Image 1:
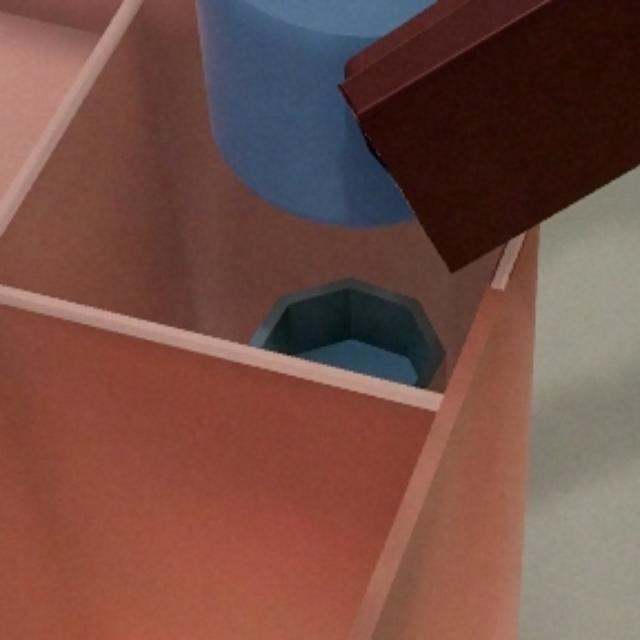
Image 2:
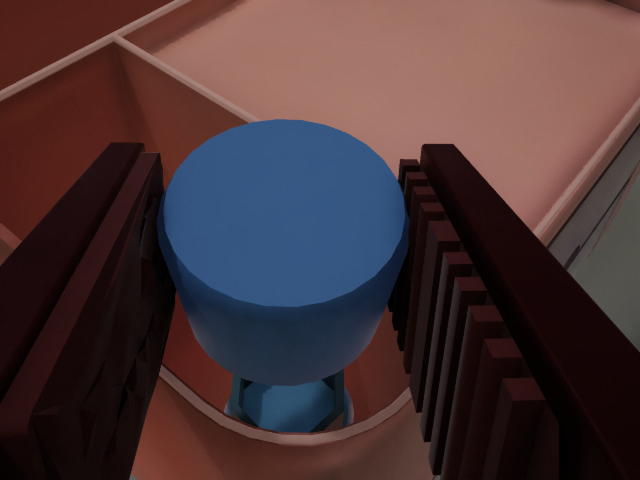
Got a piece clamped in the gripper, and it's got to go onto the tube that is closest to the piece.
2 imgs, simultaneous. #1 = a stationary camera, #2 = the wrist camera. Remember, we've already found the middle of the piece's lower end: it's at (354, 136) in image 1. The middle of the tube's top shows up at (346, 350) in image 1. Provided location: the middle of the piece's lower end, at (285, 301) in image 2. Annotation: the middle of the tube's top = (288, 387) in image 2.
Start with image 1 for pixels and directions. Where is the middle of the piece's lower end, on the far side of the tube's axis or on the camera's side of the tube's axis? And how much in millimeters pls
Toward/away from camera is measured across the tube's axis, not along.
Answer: Far side, 0.5 mm
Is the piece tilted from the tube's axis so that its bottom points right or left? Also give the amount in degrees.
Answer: Left, 3°
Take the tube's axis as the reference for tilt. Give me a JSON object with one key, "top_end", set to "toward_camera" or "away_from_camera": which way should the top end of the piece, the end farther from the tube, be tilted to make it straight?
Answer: {"top_end": "toward_camera"}
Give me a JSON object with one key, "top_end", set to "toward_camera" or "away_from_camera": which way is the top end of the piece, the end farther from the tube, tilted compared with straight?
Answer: {"top_end": "away_from_camera"}
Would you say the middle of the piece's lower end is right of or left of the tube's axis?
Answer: Right
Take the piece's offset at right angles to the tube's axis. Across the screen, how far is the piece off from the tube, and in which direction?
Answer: 1.8 mm to the right
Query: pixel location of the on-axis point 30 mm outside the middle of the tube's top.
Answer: (334, 131)
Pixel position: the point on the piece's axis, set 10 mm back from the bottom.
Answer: (357, 46)
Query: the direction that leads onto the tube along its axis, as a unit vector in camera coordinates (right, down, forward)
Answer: [-0.04, 0.53, 0.85]
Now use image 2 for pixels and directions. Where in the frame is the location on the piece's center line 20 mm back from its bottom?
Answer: (285, 208)
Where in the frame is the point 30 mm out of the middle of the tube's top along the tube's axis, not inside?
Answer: (286, 285)
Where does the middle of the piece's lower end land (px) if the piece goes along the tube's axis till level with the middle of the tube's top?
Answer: (287, 397)
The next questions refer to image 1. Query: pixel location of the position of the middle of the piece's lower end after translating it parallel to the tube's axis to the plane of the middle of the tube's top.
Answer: (363, 345)
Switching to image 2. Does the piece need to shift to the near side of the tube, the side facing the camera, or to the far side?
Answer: far
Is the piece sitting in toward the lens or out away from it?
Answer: in
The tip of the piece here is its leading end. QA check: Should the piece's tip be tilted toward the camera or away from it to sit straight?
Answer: The tip should be tilted 4° toward the camera.
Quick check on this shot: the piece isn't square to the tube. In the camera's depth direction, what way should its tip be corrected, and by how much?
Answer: Toward the camera, 4°
